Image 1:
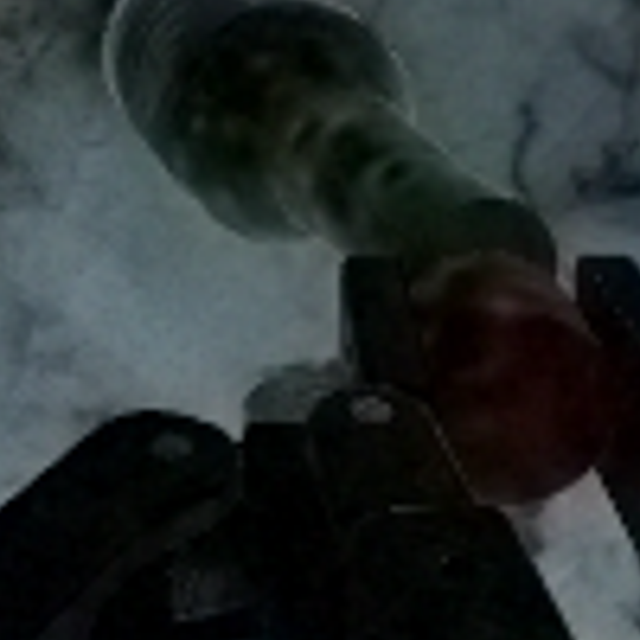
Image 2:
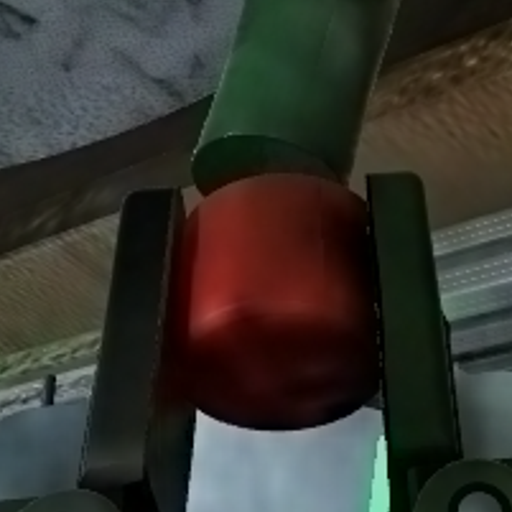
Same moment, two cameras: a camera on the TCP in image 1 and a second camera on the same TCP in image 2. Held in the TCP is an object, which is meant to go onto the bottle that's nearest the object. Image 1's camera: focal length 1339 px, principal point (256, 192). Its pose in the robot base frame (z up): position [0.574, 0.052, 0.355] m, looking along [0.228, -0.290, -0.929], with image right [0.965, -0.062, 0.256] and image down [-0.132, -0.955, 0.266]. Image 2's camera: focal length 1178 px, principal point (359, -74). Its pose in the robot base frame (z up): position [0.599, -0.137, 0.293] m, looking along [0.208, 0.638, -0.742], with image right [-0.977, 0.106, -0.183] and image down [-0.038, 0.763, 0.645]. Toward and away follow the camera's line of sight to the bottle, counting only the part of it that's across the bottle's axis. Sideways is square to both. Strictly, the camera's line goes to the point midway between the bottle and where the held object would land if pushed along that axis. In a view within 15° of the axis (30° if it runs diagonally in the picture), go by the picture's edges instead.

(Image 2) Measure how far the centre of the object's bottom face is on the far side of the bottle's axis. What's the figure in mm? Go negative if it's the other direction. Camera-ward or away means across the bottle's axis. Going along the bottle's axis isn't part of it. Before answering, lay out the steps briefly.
Image 2: leading end at (282, 240), bottle at (267, 186)
Image 1: leading end at (481, 343), bottle at (485, 274)
Let g be the gap along the axis, d the offset away from image 2's camera, and s the offset to the right in image 2
s ≈ 3.8 mm
In image 2 it looks 5.7 mm out along the axis: 0.82 g + 0.57 d - 0.01 s = 5.7
In image 1 it looks 7.0 mm across the axis (down is positive): -0.91 d + 0.42 s = 7.0
Solving: g = 11.1 mm, d = -5.9 mm
=> -5.9

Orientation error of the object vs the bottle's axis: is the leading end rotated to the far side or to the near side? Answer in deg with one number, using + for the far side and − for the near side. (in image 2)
+7

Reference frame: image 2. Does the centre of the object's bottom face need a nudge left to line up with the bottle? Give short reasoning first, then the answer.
Leading end at (282, 240), bottle at (267, 186)
Gap along the axis ≈ 11.1 mm
Pushed straight on, it lands at (302, 168)
Its miss has a component of 29.2 px right
Scale that way ≈ 7.6 px/mm
Offset = 29.2 / 7.6 = 3.8 mm
=> yes

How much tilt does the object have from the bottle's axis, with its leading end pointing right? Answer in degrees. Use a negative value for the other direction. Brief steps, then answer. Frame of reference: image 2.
Leading end at (282, 240)
10 mm back along its center line: (283, 310)
If it were straight, that would be at (262, 313)
The difference has a component of 18.5 px right
At about 8.6 px/mm, that's 18.5 / 8.6 = 2.2 mm
Its tail end leans asin(2.2 / 10) = 13° that way, so its leading end points left
=> -13
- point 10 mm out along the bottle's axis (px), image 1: (518, 300)
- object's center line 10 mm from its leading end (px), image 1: (496, 381)
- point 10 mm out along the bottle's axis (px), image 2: (248, 249)
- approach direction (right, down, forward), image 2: [0.18, -0.65, 0.74]
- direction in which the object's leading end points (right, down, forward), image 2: [-0.06, -0.59, 0.80]
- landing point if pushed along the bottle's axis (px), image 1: (447, 312)
